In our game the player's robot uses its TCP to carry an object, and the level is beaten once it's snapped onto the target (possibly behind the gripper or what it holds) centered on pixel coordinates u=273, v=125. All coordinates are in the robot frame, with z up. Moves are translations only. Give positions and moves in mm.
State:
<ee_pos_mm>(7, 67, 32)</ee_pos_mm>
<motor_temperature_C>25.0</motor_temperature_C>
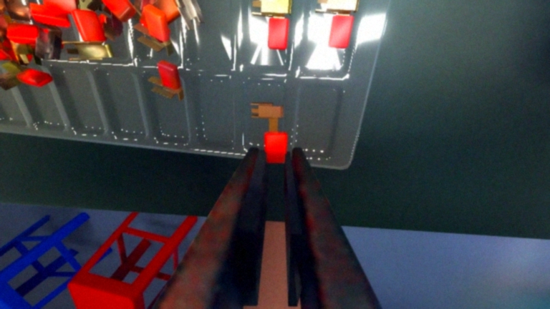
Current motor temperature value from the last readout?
25.0 C
